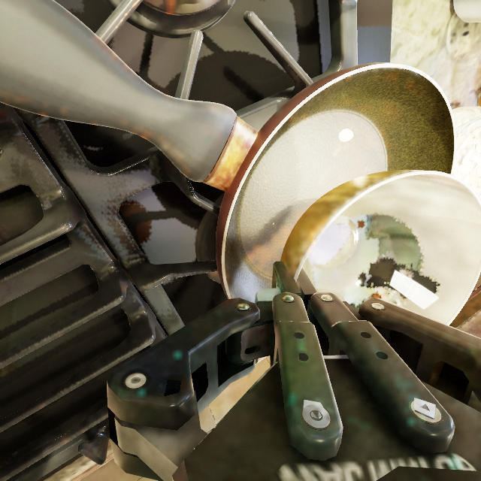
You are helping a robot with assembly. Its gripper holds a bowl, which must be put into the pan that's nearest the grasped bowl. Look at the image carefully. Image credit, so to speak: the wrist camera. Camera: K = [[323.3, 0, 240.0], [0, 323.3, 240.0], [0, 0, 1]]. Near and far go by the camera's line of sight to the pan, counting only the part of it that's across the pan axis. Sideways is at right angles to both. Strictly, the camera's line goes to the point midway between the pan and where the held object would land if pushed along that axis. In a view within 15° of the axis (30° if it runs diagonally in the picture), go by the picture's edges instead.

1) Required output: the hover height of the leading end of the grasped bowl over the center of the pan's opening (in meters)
0.0050 m

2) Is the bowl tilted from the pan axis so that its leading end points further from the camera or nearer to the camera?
further

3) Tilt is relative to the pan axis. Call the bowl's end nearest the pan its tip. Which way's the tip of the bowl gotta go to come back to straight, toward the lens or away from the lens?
Toward

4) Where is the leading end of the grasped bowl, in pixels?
x=332, y=243

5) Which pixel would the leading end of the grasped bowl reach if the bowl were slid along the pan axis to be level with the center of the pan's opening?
x=327, y=240

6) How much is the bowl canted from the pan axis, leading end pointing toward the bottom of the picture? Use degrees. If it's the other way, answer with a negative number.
+0.7

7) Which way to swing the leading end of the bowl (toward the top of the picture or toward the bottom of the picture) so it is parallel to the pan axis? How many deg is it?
up, 0.7°

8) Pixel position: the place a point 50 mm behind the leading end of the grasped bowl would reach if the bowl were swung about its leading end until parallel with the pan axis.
x=391, y=286

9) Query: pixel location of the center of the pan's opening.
x=350, y=225

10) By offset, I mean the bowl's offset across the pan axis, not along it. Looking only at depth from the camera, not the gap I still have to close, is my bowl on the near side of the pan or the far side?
It's on the near side.

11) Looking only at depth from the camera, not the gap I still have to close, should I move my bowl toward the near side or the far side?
Toward the far side.
